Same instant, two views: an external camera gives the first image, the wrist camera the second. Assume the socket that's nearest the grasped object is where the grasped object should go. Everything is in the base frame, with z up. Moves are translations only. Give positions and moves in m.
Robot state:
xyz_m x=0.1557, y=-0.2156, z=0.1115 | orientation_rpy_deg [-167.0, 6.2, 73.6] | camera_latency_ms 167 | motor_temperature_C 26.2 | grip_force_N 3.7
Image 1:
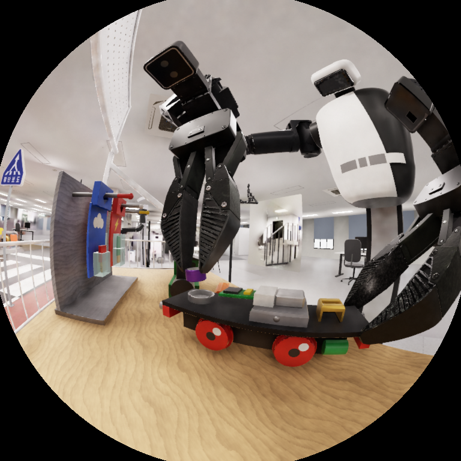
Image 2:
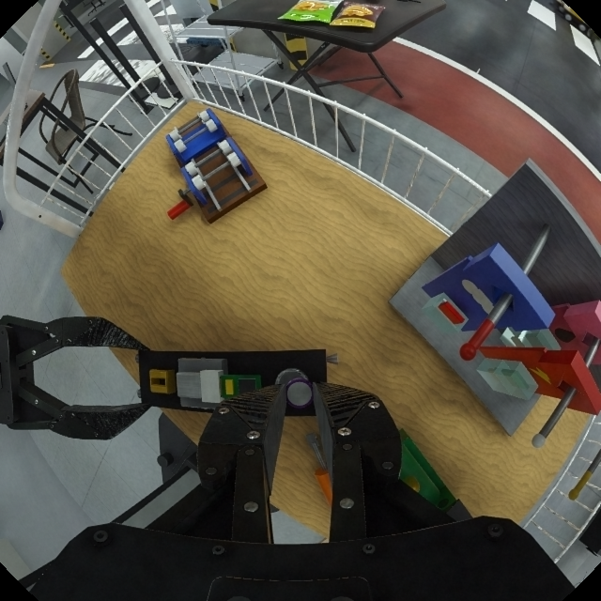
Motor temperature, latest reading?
26.2 C
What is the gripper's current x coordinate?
0.1557
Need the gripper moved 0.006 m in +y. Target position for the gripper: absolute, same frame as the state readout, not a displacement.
x=0.1557, y=-0.2096, z=0.1115
